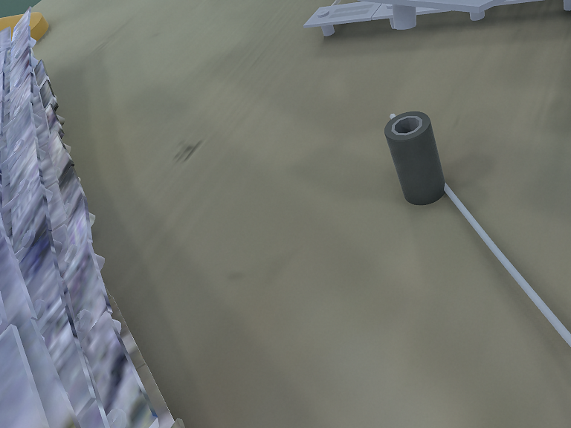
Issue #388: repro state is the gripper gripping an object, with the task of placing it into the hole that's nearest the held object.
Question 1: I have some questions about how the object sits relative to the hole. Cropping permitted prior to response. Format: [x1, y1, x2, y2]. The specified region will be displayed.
[290, 0, 520, 230]
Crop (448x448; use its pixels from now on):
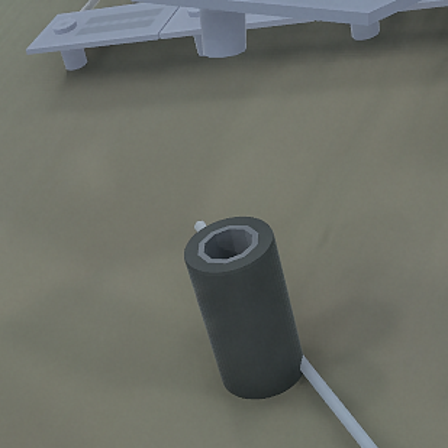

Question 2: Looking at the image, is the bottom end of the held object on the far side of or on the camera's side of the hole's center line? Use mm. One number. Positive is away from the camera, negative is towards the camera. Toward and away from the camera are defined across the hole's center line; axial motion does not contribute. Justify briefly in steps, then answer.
Lower end at [224, 50], hole at [227, 243]
Gap along the axis ≈ 29.8 mm
Pushed straight in, it lands at [265, 218]
Its miss has a component of 14.3 px away from the camera
Scale that way ≈ 3.61 px/mm
Offset = 14.3 / 3.61 = 4.0 mm
So: 4.0

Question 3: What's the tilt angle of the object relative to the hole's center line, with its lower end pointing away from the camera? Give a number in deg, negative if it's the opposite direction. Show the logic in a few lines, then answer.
If it were straight, the object would be seen about 64° from end-on
It's seen about 74° from end-on
Its upper end leans 74 - 64 = 10° away from the camera, so its lower end points towards the camera
So: -10

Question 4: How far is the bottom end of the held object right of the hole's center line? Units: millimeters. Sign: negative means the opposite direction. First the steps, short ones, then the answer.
Lower end at [224, 50], hole at [227, 243]
Gap along the axis ≈ 29.8 mm
Pushed straight in, it lands at [265, 218]
Its miss has a component of 43.0 px right
Scale that way ≈ 6.5 px/mm
Offset = 43.0 / 6.5 = 6.6 mm
So: 6.6

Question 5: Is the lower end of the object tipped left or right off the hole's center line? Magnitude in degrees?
11 degrees left

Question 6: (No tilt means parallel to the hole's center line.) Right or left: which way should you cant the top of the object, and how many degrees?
Left, 11 degrees
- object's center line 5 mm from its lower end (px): [222, 15]
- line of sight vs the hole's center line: 55 degrees
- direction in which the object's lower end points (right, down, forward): [0.17, 0.83, 0.54]
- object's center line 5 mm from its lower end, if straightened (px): [216, 18]
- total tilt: 14 degrees
